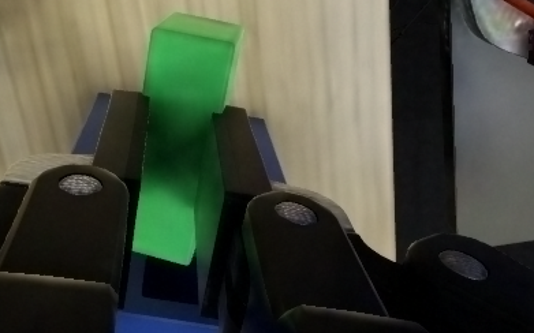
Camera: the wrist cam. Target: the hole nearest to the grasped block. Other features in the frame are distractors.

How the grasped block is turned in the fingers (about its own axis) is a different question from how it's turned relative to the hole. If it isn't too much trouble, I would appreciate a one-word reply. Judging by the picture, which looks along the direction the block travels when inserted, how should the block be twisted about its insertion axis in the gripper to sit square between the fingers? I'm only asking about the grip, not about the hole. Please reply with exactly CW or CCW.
CCW
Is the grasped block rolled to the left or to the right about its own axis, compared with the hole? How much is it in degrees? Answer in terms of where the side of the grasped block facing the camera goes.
Left, 13°
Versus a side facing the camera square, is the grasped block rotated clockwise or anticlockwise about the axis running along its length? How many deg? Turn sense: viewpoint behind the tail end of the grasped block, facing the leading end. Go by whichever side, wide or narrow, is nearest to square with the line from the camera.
Clockwise, 9°
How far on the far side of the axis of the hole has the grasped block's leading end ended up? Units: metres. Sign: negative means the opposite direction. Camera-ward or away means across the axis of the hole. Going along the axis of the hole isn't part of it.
0.0012
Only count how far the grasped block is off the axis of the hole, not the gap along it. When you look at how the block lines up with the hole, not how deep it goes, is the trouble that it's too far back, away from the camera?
Yes
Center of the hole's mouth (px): (181, 277)
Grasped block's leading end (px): (161, 238)
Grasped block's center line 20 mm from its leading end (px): (176, 158)
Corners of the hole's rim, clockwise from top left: (146, 249), (216, 259), (220, 308), (141, 296)
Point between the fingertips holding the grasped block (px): (171, 144)
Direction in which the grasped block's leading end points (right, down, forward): [-0.16, 0.93, 0.33]
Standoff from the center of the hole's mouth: 0.0080 m
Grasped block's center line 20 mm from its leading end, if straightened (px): (176, 159)
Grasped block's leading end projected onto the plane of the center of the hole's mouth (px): (156, 268)
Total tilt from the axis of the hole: 0°
